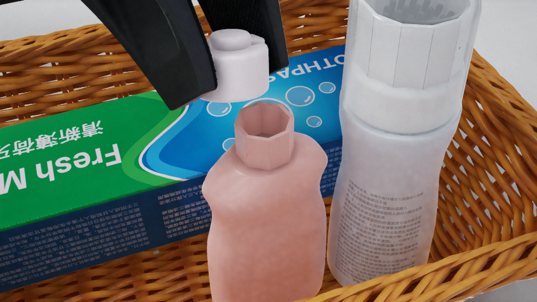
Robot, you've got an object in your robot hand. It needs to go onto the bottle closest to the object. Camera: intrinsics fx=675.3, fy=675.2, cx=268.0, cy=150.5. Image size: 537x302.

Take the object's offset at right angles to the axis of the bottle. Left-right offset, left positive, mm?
11 mm
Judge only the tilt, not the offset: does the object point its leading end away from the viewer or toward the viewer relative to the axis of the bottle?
Toward
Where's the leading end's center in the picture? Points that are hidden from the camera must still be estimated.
[229, 90]
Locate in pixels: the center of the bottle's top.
[263, 120]
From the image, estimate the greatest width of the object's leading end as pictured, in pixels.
79
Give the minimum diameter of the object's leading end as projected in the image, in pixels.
26
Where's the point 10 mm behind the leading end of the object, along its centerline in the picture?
[228, 60]
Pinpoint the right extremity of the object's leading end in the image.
[269, 88]
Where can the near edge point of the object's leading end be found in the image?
[229, 104]
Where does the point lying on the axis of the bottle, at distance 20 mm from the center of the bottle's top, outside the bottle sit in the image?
[262, 72]
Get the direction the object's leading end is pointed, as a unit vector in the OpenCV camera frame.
[0.02, 0.91, 0.41]
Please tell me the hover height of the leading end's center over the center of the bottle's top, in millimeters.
13
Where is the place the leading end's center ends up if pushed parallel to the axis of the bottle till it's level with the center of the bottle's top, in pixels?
[232, 120]
